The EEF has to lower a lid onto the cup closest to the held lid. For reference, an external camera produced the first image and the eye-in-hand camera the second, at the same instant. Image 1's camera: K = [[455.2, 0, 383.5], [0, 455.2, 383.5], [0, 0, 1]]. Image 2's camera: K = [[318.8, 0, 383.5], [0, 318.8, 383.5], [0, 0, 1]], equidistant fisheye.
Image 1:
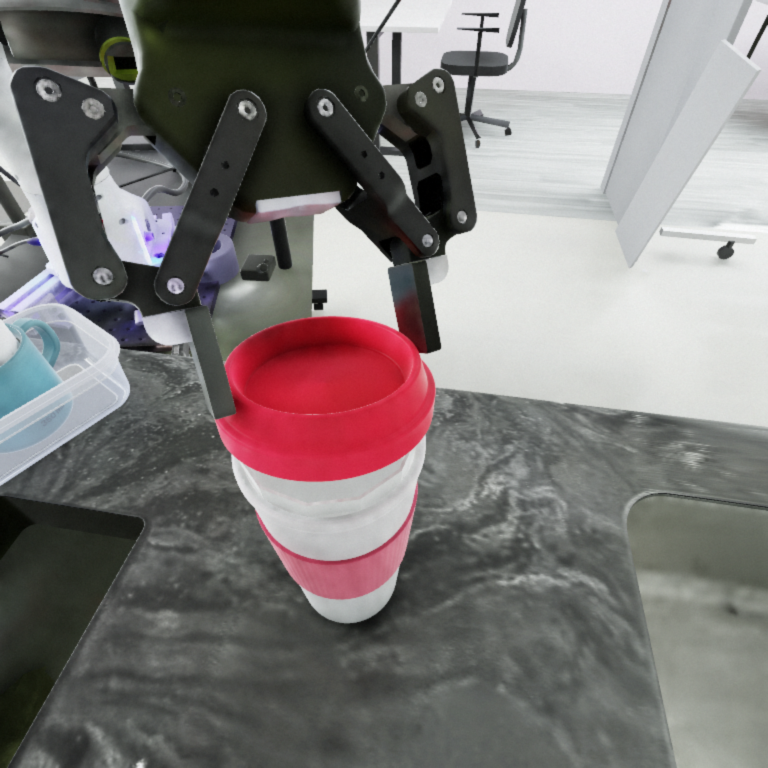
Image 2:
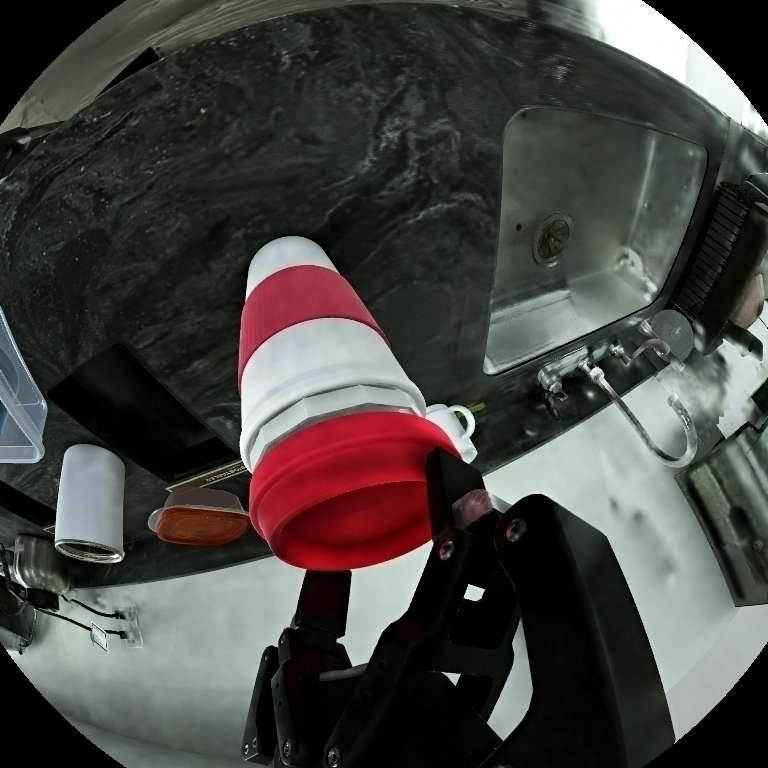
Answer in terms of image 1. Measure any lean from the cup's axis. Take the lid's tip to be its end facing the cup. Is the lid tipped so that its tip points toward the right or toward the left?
Its tip points toward the left.
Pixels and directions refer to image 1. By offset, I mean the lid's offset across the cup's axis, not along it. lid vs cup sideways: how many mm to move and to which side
1 mm, left
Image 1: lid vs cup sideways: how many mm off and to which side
1 mm, right
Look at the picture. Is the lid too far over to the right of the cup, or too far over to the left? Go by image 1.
right
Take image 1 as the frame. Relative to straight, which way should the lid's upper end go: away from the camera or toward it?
Its upper end should go toward the camera.
